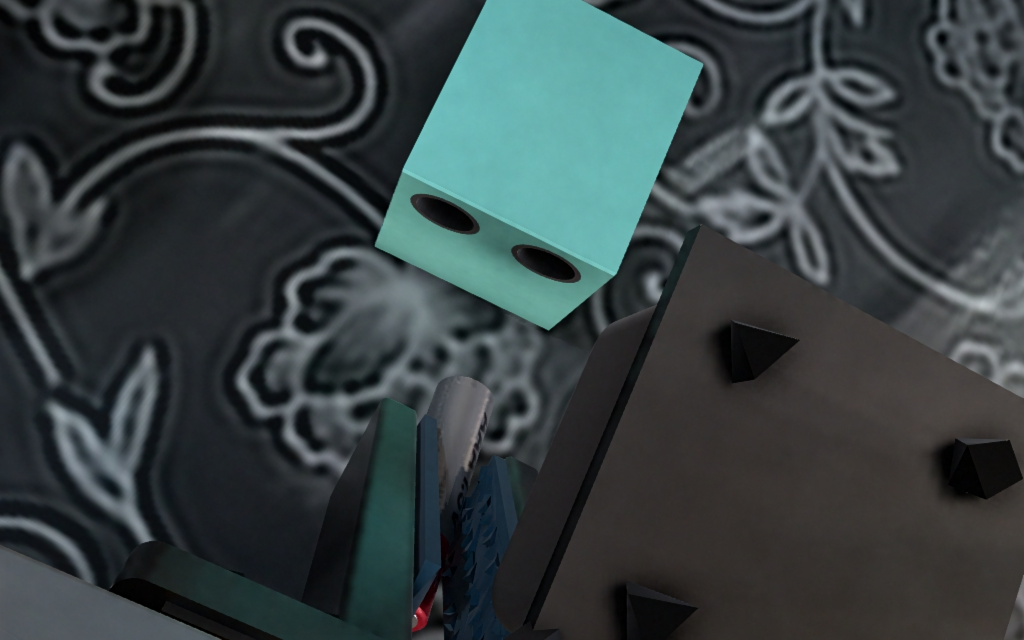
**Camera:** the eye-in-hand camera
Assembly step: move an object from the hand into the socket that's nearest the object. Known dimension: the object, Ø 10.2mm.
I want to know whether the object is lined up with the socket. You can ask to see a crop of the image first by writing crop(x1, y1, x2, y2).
crop(240, 110, 680, 550)
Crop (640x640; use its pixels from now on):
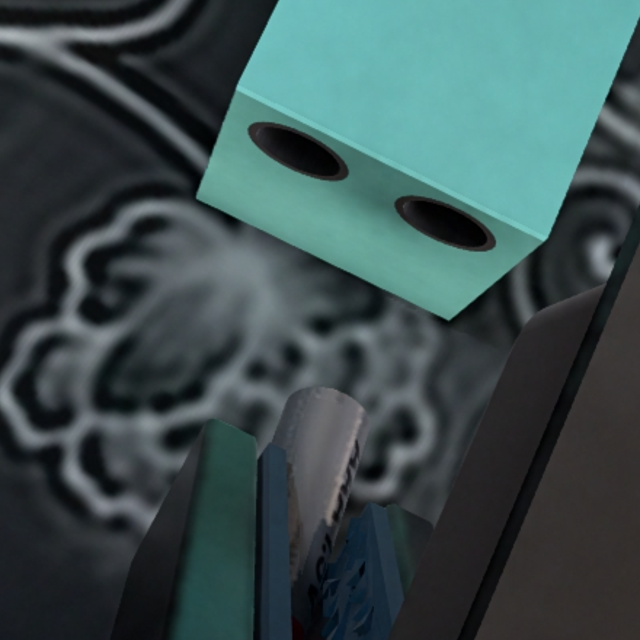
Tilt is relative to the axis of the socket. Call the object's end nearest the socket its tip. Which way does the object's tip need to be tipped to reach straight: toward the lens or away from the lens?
Toward the lens, by 26.4°.
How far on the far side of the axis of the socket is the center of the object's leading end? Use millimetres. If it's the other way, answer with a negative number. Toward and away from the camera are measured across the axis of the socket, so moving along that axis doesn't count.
-2.5
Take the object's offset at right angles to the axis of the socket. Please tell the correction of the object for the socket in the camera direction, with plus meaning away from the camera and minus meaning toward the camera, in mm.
+2.5 mm
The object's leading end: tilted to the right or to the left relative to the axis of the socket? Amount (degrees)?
4.6° left
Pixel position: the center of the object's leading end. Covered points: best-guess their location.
(328, 412)
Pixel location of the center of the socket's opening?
(445, 224)
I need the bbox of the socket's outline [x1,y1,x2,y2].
[403, 200, 487, 246]
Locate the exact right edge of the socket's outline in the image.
(486, 242)
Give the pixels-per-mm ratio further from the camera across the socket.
2.8
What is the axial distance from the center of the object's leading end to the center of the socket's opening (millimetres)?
28.4
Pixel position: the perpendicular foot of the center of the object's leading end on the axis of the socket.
(355, 429)
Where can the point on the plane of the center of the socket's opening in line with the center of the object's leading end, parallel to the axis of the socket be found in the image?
(420, 205)
